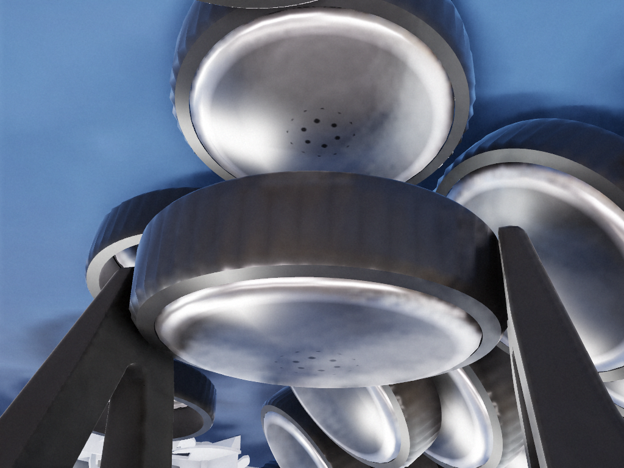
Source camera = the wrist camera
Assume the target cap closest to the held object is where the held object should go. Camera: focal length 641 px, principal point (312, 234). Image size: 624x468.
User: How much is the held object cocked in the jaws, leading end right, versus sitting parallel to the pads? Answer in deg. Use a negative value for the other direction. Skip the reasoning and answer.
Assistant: 1
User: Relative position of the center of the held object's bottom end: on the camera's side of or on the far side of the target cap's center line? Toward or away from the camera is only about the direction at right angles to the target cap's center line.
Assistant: Far side
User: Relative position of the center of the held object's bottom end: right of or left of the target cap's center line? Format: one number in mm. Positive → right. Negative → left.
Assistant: 1
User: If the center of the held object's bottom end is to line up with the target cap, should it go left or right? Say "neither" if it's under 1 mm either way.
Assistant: neither
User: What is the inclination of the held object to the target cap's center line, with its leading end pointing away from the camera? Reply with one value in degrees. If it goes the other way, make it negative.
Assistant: -8
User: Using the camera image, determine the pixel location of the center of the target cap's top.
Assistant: (320, 134)
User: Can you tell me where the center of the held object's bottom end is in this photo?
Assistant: (319, 265)
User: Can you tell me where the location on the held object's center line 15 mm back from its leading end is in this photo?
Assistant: (317, 355)
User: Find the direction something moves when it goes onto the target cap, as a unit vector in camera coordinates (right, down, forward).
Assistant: [0.03, -0.81, 0.58]
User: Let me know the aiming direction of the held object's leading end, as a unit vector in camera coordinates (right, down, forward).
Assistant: [0.03, -0.88, 0.47]
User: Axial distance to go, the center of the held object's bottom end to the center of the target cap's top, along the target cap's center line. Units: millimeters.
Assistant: 27 mm
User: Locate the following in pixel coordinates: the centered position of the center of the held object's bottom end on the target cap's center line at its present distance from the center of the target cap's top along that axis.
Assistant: (316, 257)
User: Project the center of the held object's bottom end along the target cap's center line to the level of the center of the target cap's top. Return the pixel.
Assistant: (323, 143)
